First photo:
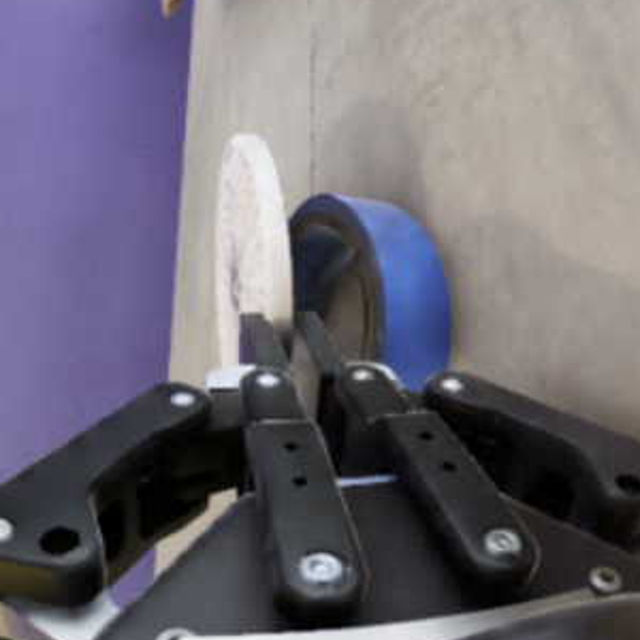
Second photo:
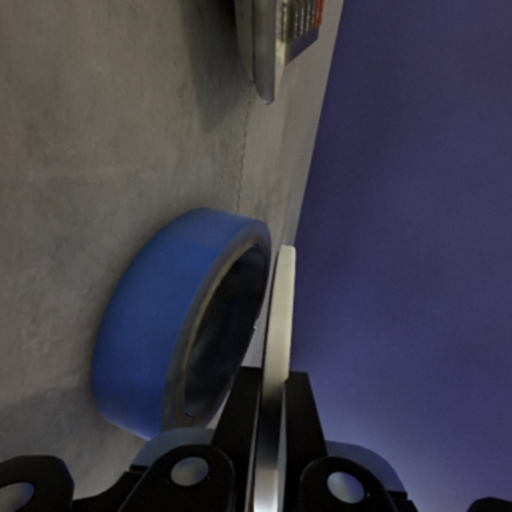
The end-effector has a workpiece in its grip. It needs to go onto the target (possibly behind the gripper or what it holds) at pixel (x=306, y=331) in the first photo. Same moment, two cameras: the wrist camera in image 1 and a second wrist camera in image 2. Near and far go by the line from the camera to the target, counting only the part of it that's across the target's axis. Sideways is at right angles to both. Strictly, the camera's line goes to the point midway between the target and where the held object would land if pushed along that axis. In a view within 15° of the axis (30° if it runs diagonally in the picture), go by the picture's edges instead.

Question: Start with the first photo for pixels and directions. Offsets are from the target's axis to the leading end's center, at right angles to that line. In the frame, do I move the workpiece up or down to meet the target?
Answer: down

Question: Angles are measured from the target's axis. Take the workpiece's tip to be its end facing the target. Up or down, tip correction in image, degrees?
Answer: Down 8°

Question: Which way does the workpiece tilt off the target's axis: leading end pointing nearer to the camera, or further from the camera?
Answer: Nearer

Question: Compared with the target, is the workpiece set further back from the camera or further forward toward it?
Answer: Further back
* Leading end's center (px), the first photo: [257, 288]
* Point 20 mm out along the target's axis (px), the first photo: [252, 327]
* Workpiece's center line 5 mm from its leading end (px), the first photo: [243, 289]
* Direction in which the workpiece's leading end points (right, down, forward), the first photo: [1.00, -0.03, 0.06]
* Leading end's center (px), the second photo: [269, 356]
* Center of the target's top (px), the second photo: [234, 325]
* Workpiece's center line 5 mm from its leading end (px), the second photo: [280, 358]
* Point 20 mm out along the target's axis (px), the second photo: [277, 340]
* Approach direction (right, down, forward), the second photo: [-0.94, -0.26, 0.21]
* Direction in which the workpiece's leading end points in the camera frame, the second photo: [-1.00, -0.08, 0.06]
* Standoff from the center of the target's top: 18 mm
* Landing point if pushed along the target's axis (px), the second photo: [234, 344]
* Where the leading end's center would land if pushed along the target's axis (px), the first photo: [304, 293]

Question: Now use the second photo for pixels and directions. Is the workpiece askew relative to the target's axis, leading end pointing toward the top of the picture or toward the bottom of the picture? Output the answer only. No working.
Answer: Down
